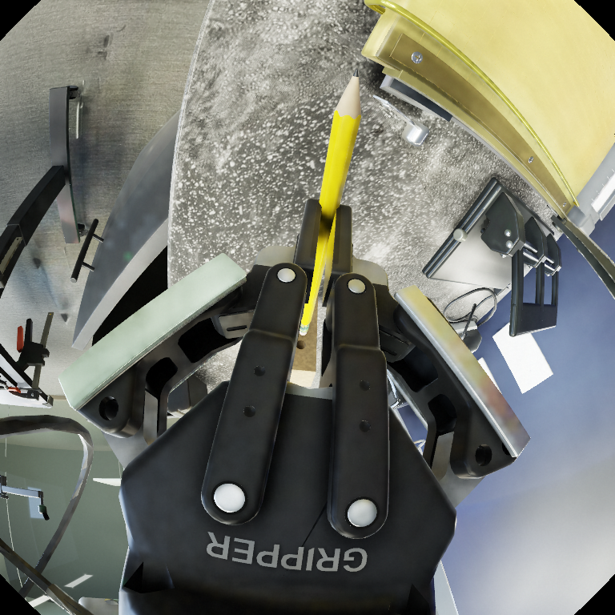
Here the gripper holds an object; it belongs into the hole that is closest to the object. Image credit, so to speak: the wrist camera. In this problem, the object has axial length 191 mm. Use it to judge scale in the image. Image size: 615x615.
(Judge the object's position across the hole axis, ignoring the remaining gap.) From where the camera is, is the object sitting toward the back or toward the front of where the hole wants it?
front
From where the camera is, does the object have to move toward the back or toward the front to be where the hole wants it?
back
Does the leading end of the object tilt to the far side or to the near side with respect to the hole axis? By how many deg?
Far side, 11°
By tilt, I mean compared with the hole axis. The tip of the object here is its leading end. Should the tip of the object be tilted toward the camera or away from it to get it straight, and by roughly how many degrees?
Toward the camera, 11°
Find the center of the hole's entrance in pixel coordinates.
[300, 344]
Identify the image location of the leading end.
[302, 332]
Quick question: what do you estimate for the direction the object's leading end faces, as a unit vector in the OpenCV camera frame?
[-0.09, 0.43, 0.90]
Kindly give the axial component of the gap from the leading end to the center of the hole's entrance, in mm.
26.4 mm
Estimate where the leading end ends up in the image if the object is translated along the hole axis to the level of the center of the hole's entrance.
[299, 347]
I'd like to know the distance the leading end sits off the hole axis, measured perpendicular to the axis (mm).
3.1 mm
